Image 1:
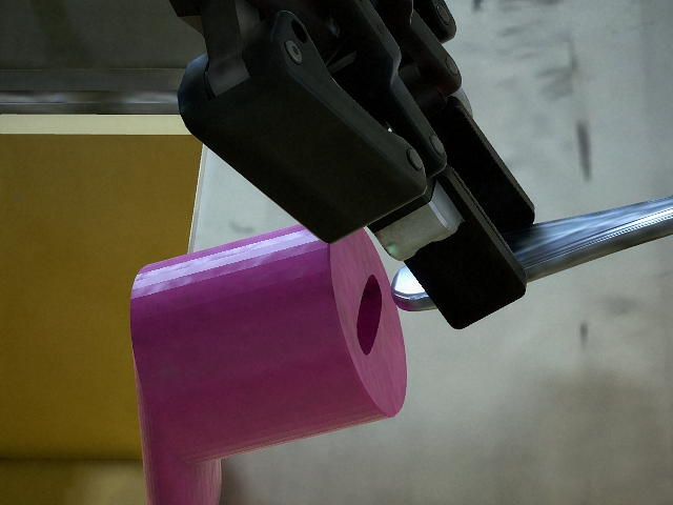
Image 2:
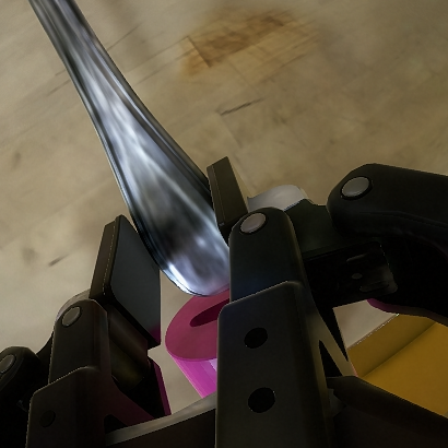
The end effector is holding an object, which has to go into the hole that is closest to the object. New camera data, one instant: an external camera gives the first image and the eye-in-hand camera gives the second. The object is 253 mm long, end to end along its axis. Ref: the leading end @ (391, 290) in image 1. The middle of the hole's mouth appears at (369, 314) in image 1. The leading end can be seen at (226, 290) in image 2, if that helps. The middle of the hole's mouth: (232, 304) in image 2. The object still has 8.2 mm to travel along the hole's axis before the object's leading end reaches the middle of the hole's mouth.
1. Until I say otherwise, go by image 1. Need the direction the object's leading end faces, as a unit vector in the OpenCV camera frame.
[-0.93, 0.26, 0.27]
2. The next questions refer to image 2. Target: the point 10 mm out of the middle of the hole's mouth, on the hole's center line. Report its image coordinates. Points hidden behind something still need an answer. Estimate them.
(218, 280)
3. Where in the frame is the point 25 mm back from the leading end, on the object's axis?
(184, 224)
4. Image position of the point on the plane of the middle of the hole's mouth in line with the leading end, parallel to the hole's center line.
(238, 310)
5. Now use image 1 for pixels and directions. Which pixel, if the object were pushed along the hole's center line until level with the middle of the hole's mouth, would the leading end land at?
(360, 298)
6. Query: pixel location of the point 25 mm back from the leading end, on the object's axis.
(487, 264)
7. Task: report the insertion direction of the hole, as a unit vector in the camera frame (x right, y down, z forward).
[-0.93, 0.24, 0.29]
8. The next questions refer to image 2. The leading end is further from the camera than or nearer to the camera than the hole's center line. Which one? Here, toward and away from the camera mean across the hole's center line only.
Nearer
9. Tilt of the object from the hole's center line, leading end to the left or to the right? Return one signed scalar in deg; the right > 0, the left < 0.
1
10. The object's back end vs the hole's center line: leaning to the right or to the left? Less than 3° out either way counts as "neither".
neither
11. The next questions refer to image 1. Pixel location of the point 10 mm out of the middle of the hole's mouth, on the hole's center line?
(407, 304)
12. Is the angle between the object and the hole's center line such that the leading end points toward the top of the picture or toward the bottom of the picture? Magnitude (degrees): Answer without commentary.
1° down
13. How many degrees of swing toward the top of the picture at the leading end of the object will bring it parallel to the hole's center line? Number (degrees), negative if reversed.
1
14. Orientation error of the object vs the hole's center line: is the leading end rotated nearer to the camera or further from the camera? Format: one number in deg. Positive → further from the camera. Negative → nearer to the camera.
-1
